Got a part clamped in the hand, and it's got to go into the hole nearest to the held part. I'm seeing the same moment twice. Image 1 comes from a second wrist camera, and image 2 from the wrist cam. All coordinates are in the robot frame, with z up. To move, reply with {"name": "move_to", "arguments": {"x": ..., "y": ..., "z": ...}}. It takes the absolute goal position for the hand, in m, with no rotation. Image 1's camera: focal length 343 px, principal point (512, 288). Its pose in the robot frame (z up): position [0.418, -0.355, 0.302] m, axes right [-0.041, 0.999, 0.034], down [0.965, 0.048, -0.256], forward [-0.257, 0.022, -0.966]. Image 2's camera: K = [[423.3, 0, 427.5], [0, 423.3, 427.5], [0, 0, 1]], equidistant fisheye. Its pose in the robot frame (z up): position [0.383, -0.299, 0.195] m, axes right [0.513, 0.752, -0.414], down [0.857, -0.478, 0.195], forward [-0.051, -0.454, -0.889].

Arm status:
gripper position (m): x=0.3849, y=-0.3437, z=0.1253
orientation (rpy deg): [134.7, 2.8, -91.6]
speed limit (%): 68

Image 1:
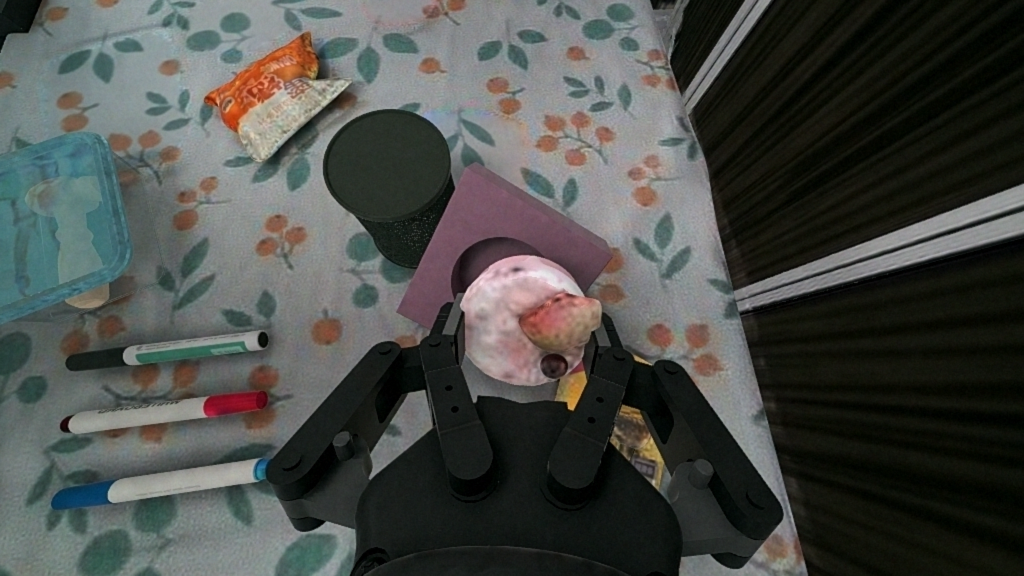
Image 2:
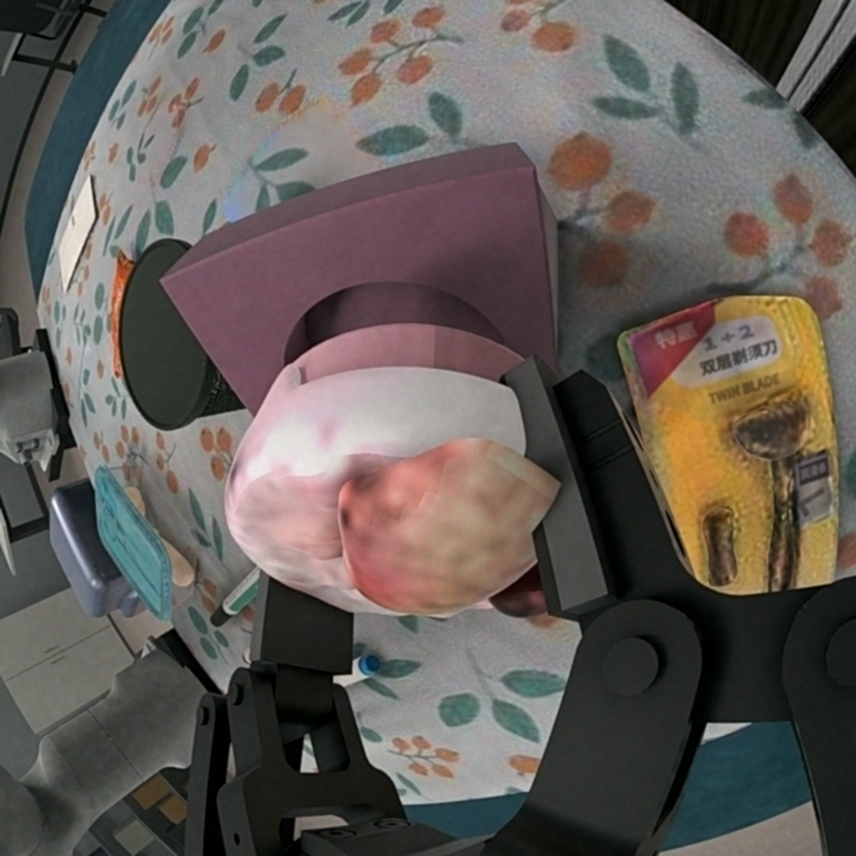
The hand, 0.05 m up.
{"name": "move_to", "arguments": {"x": 0.3849, "y": -0.3437, "z": 0.1753}}
